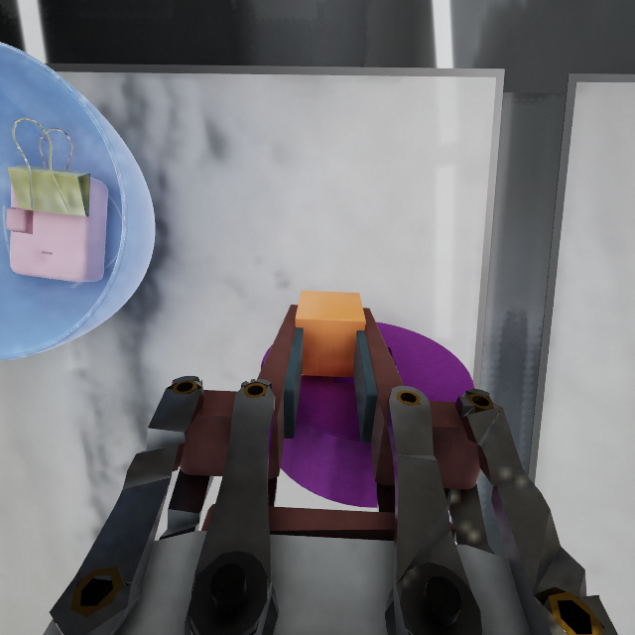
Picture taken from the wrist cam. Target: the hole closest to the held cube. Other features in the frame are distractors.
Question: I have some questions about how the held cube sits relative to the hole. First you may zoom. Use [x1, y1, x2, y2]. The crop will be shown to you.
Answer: [180, 170, 470, 460]
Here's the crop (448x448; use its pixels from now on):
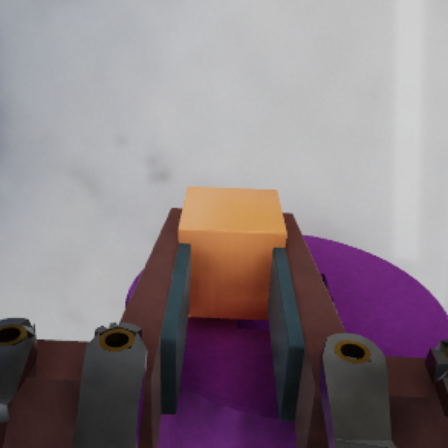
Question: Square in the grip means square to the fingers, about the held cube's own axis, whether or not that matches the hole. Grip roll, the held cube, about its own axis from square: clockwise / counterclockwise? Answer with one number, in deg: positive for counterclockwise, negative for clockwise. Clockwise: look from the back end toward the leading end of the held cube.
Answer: 0.0
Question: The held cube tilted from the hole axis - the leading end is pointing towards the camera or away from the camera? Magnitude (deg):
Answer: away, 0.7°
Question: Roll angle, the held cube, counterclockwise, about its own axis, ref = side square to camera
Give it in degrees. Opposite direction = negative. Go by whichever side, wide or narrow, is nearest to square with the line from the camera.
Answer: 1.3
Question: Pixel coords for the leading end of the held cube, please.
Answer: (228, 289)
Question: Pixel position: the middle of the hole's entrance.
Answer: (284, 298)
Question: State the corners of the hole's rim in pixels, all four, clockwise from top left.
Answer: (234, 270), (324, 273), (345, 333), (237, 328)
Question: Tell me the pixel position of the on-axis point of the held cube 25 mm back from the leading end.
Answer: (232, 214)
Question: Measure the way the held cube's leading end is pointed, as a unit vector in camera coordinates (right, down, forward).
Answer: [-0.03, 0.90, 0.44]
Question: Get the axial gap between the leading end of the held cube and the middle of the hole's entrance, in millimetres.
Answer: 2.1 mm
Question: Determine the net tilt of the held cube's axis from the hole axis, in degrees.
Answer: 0.7°
